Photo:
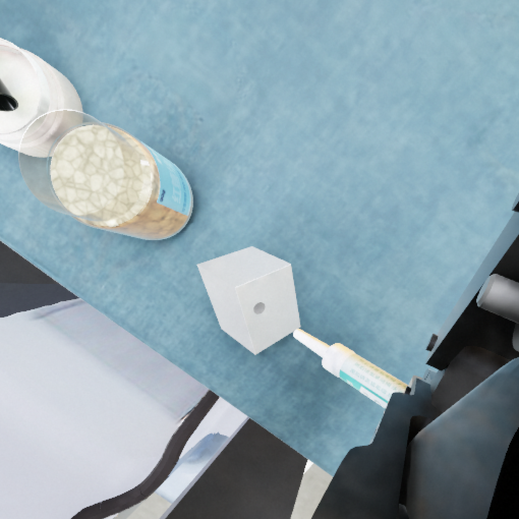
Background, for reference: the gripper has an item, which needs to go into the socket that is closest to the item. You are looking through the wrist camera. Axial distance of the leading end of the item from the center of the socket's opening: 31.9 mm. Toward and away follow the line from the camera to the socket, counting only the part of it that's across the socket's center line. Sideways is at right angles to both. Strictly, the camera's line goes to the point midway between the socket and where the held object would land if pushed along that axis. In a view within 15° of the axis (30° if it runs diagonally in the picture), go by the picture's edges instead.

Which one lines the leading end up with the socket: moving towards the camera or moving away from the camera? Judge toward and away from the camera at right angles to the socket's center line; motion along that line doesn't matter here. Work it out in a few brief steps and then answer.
Leading end at (296, 333), socket at (259, 308)
Gap along the axis ≈ 31.9 mm
Pushed straight in, it lands at (265, 313)
Its miss has a component of 7.5 px away from the camera
Scale that way ≈ 1.2 px/mm
Offset = 7.5 / 1.2 = 6.2 mm
=> Towards
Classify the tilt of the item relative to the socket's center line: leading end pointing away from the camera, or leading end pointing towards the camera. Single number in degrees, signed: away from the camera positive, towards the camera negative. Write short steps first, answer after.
If it were straight, the item would be seen about 50° from end-on
It's seen about 49° from end-on
Its back end leans 50 - 49 = 1° towards the camera, so its leading end points away from the camera
=> 1
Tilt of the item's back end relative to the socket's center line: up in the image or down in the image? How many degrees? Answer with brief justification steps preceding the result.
Leading end at (296, 333)
50 mm back along its center line: (359, 373)
If it were straight, that would be at (360, 373)
The difference has a component of 0.7 px down in the image
At about 1.97 px/mm, that's 0.7 / 1.97 = 0.4 mm
Its back end leans asin(0.4 / 50) = 0° that way
=> 0°
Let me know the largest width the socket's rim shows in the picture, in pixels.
13
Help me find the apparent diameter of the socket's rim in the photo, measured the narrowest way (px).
10
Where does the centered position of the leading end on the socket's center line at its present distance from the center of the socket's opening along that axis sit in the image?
(291, 328)
